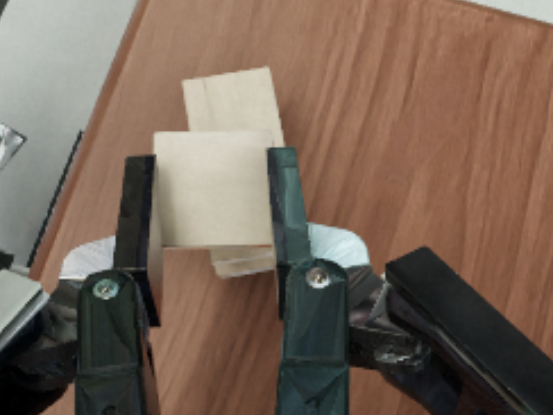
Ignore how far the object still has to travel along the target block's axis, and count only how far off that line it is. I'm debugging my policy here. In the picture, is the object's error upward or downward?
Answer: Downward
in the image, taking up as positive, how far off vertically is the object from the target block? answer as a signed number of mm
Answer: -4 mm
